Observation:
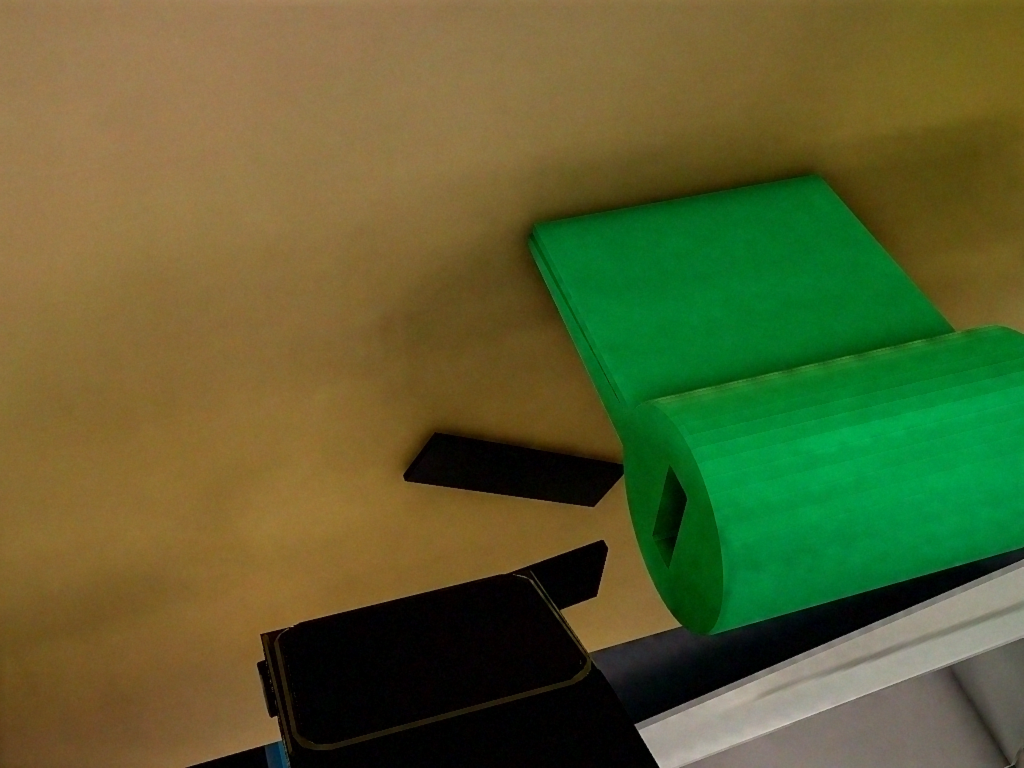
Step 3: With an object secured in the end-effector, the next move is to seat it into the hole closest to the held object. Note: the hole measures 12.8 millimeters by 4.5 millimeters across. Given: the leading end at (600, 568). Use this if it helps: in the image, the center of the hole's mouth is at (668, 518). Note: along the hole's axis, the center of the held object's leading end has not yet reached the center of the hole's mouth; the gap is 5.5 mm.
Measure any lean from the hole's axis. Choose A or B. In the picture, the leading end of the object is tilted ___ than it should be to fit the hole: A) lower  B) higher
B

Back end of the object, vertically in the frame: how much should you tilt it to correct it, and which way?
5°, up

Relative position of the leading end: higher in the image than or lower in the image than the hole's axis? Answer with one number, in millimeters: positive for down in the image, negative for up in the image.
3

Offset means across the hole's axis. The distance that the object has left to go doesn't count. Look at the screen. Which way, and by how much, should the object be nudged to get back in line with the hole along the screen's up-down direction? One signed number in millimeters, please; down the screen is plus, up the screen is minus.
-3 mm

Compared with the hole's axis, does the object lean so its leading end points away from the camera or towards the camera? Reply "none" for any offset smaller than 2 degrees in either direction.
away

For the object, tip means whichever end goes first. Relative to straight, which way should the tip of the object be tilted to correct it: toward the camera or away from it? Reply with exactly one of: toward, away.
toward

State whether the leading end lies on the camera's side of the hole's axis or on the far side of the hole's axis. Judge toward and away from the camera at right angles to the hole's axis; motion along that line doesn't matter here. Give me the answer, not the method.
far side

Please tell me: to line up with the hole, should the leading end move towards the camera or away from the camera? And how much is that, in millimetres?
10 mm towards

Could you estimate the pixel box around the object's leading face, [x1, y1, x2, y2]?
[591, 538, 609, 596]

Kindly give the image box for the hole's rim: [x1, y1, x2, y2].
[652, 463, 687, 570]

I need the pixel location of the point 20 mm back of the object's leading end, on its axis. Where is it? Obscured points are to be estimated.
(430, 630)

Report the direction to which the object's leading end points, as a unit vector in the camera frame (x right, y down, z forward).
[0.91, -0.27, 0.31]

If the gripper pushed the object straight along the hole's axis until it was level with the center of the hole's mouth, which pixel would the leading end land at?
(646, 556)

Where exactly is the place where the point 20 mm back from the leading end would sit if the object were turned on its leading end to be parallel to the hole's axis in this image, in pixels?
(424, 613)

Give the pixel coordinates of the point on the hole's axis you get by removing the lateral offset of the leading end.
(619, 530)
